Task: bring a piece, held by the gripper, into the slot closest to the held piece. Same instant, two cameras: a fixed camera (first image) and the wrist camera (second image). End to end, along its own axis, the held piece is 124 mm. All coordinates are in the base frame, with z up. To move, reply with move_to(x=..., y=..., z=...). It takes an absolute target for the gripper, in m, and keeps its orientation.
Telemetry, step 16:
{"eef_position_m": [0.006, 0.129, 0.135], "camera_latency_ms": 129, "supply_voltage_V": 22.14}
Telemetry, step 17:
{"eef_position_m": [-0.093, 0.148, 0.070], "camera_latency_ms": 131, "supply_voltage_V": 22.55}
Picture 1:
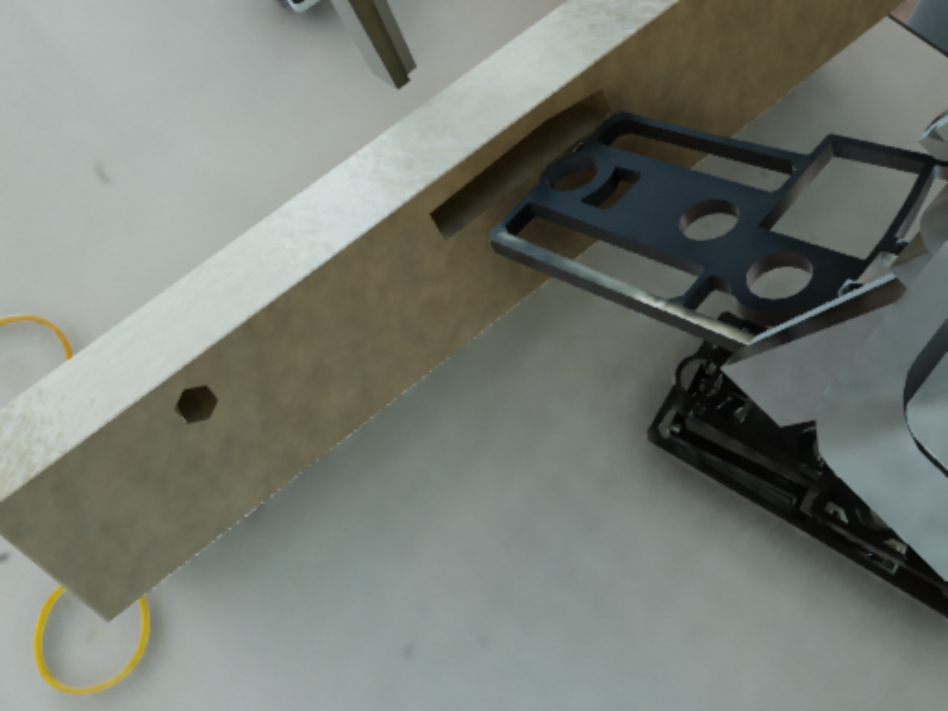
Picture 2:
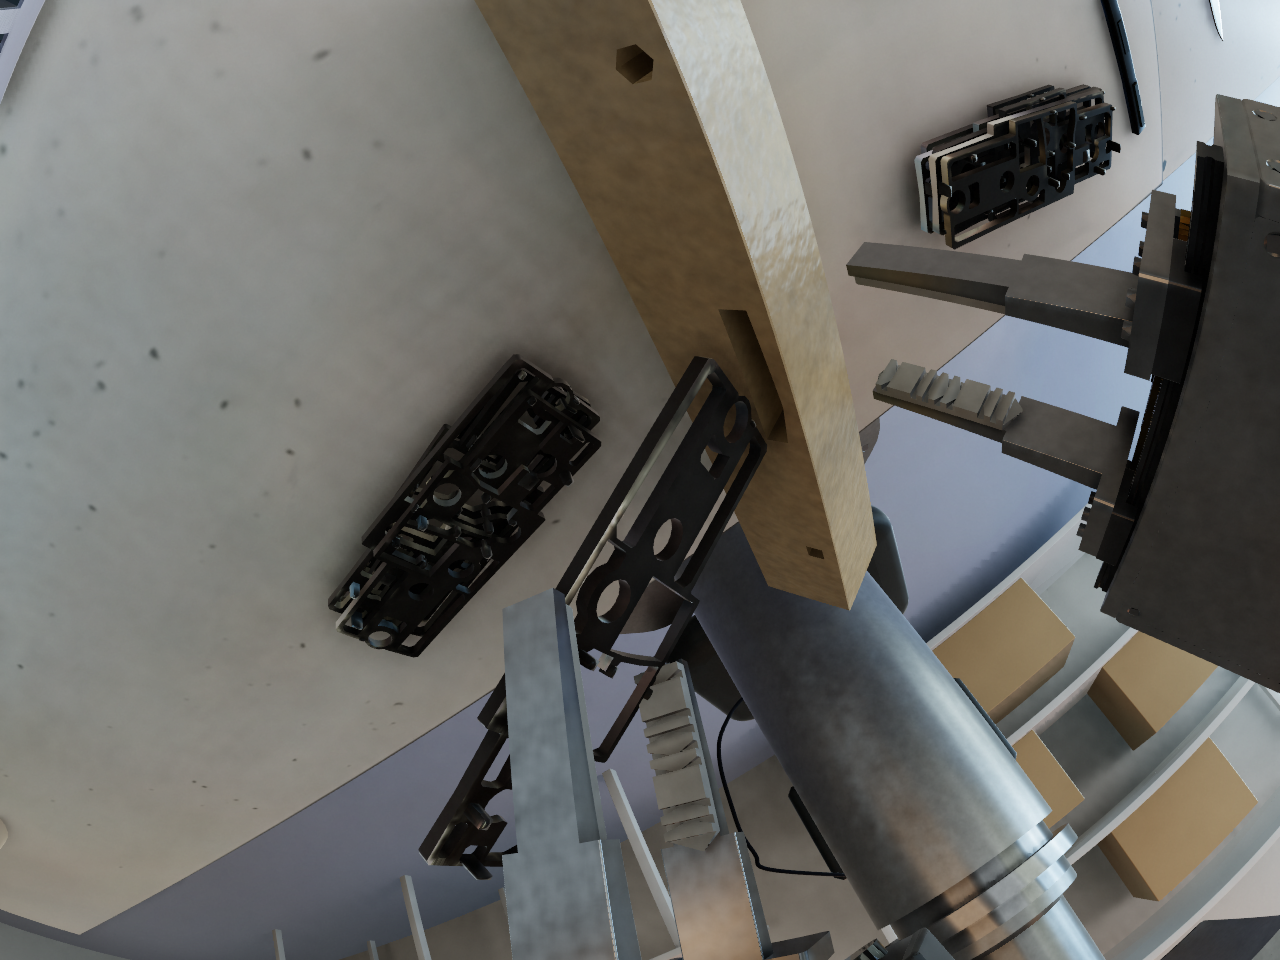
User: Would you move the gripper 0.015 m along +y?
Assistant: move_to(x=-0.093, y=0.163, z=0.070)
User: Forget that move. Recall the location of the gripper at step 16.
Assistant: [0.006, 0.129, 0.135]
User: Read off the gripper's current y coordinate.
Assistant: 0.148 m
